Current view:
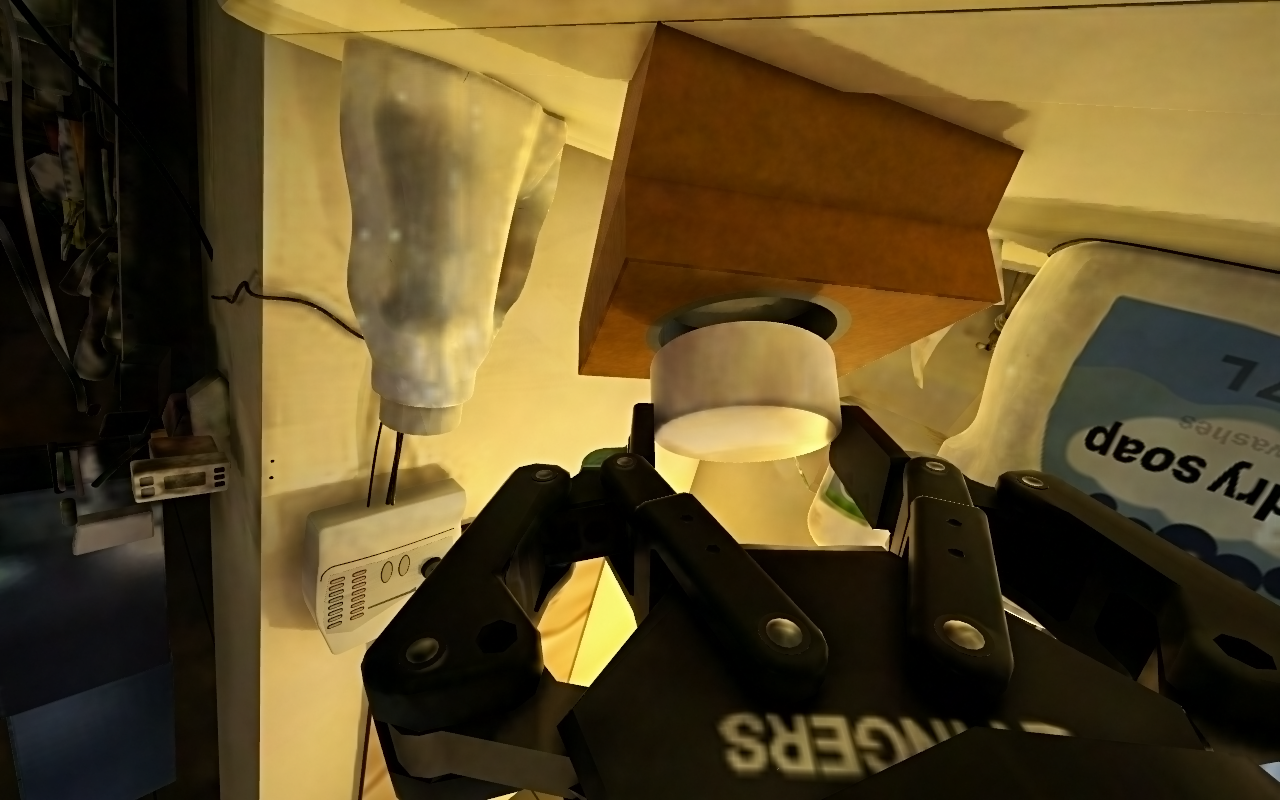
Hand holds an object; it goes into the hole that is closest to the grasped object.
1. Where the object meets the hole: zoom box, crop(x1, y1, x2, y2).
crop(440, 190, 880, 630)
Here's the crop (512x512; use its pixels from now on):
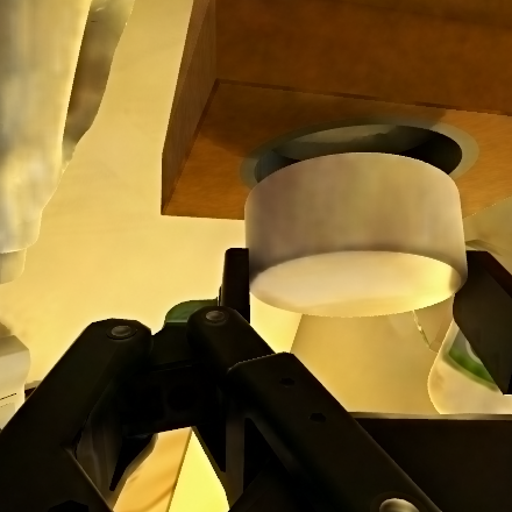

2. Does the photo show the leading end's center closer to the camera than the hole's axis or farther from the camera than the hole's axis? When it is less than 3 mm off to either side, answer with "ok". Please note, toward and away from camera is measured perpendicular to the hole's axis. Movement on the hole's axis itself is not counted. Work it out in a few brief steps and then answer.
Leading end at (348, 204), hole at (354, 170)
Gap along the axis ≈ 15.5 mm
Pushed straight in, it lands at (344, 156)
Its miss has a component of 14.4 px closer to the camera
Scale that way ≈ 1.19 px/mm
Offset = 14.4 / 1.19 = 12.1 mm
Answer: closer

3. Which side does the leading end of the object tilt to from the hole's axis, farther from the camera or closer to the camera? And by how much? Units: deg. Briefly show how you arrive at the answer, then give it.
If it were straight, the object would be seen about 72° from end-on
It's seen about 64° from end-on
Its back end leans 72 - 64 = 8° closer to the camera, so its leading end points farther from the camera
Answer: 8 deg farther

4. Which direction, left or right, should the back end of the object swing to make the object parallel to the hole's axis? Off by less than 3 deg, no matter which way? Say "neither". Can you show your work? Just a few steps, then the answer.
Leading end at (348, 204)
20 mm back along its center line: (351, 267)
If it were straight, that would be at (352, 270)
The difference has a component of 0.4 px left
At about 3.55 px/mm, that's 0.4 / 3.55 = 0.1 mm
Its back end leans asin(0.1 / 20) = 0° that way
Answer: neither
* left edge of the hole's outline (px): (255, 179)
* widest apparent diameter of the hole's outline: 208 px
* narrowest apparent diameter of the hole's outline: 75 px
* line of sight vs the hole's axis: 69 deg
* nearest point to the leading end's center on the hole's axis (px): (357, 215)
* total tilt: 8 deg
